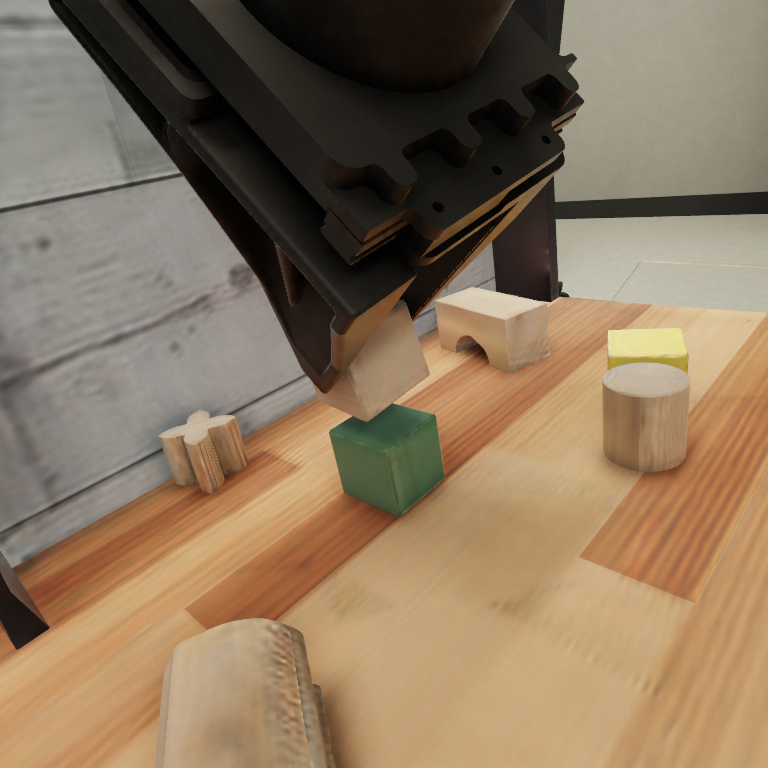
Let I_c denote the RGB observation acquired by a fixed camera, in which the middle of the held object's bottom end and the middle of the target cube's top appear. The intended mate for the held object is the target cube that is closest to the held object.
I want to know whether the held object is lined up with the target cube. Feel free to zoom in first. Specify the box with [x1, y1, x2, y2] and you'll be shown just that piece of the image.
[300, 270, 530, 500]
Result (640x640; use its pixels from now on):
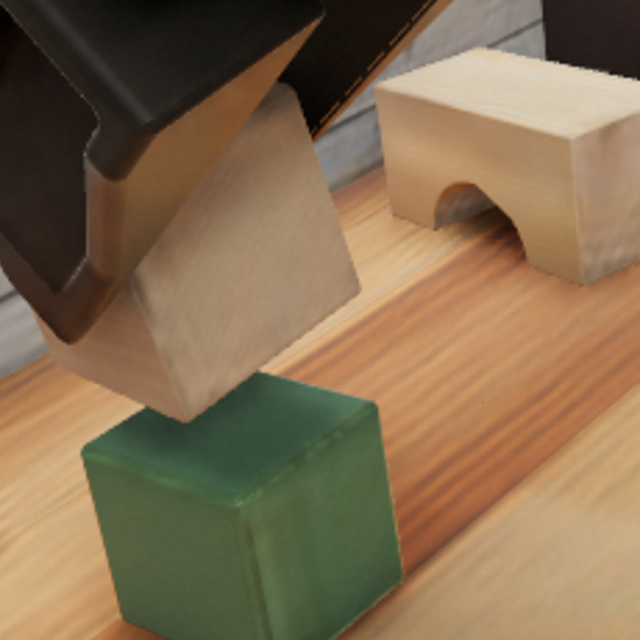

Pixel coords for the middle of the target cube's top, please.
(227, 422)

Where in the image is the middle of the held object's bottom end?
(207, 332)

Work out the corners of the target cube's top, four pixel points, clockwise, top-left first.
(73, 446), (220, 355), (383, 398), (235, 503)

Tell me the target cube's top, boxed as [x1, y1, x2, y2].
[73, 355, 383, 503]

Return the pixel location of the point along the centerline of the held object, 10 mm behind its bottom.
(182, 266)

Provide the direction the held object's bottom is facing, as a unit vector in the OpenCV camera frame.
[0.30, 0.82, 0.48]

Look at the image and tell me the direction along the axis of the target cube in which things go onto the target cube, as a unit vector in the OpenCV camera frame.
[0.17, 0.90, 0.41]

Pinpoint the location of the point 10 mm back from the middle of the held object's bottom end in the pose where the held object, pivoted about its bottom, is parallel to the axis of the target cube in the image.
(193, 261)

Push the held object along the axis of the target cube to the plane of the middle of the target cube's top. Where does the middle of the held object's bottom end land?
(224, 422)

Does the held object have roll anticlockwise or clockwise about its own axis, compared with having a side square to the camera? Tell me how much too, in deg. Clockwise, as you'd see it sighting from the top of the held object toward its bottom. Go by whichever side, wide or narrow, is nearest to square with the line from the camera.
29 degrees anticlockwise

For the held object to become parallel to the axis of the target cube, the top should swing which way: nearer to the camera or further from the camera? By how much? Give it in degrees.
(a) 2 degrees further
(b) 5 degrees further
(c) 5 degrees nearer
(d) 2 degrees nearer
b

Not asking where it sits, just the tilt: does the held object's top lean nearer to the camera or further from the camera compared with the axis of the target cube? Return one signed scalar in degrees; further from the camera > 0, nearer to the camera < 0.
-5

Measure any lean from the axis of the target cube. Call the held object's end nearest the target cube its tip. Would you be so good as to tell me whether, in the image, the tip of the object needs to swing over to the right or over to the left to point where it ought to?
It needs to swing 8° over to the left.

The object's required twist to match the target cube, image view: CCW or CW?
CCW
